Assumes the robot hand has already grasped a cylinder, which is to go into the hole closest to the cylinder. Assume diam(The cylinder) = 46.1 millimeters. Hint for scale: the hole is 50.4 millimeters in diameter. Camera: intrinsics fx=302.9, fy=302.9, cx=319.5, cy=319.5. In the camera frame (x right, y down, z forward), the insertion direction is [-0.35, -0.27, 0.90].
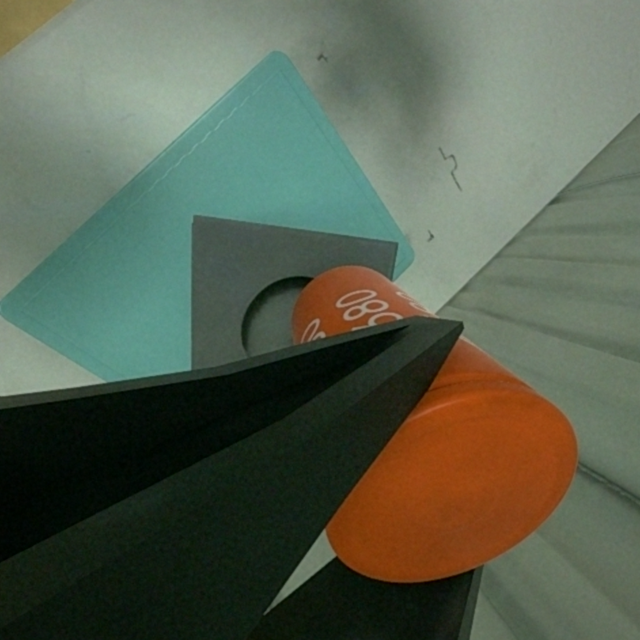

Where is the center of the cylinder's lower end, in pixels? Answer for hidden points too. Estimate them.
(347, 320)

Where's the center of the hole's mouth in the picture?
(298, 332)

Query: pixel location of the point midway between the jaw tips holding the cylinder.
(453, 404)

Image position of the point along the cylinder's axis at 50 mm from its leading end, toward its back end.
(392, 396)

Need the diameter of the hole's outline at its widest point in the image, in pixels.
112 px

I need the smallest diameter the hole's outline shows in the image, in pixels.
101 px

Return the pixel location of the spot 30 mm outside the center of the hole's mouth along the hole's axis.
(321, 357)

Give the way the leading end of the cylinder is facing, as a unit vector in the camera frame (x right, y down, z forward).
[-0.16, -0.39, 0.91]

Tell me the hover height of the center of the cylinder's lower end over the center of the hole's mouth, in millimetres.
18.2 mm

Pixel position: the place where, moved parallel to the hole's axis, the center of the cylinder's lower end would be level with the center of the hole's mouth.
(330, 310)

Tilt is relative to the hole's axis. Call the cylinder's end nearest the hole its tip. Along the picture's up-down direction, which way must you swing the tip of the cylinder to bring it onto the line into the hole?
Downward

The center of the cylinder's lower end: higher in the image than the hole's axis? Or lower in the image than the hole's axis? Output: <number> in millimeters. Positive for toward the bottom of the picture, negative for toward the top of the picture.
-8.9

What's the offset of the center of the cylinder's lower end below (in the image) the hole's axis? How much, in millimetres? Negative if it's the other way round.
-8.9

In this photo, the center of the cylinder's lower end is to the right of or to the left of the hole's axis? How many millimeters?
right, 15.5 mm

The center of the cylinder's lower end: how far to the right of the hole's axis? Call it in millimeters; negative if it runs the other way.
15.5

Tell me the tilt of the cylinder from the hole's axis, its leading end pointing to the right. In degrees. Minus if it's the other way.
11

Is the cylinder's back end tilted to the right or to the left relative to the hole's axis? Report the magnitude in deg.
left, 11°
